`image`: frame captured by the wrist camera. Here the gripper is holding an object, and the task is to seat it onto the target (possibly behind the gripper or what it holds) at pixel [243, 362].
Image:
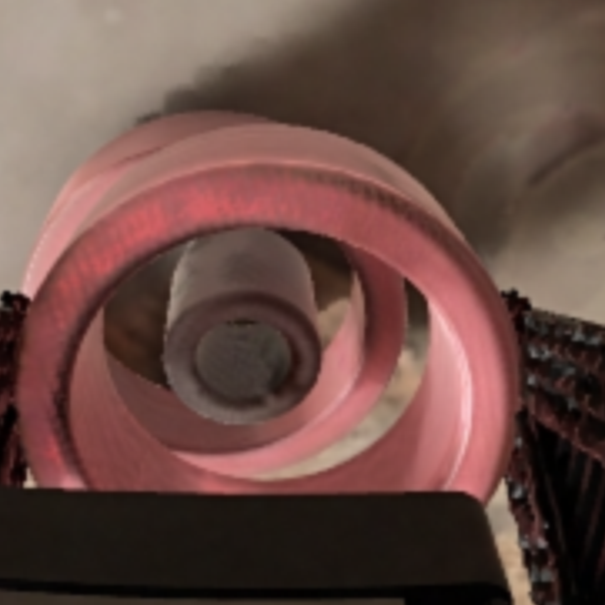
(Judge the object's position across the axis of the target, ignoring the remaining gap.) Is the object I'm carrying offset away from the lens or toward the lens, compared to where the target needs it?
It's offset toward the lens.

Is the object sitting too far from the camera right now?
No

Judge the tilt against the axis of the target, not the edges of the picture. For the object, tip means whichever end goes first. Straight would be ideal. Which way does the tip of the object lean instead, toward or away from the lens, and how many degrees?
Away from the lens, 7°

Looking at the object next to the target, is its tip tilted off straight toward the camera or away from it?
Its tip is tilted off away from the camera.

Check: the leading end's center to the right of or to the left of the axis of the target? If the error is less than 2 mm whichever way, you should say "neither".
Right
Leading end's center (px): (266, 337)
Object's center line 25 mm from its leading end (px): (268, 408)
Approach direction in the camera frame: [-0.05, -0.40, 0.91]
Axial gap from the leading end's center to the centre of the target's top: 8 mm
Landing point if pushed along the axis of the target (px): (265, 313)
